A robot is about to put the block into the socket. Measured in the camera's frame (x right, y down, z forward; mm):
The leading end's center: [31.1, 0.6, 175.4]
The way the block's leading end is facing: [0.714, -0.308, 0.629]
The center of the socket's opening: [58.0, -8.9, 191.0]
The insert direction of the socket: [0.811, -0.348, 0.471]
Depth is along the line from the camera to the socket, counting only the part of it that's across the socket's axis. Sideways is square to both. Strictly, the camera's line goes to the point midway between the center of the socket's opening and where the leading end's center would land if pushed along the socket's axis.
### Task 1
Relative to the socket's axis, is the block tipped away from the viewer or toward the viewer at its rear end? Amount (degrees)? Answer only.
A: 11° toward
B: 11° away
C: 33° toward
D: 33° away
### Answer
A

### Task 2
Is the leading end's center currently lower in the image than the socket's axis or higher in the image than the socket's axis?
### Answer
higher

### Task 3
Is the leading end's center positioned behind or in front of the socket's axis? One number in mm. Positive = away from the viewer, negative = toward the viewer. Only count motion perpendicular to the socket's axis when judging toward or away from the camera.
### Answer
-0.6
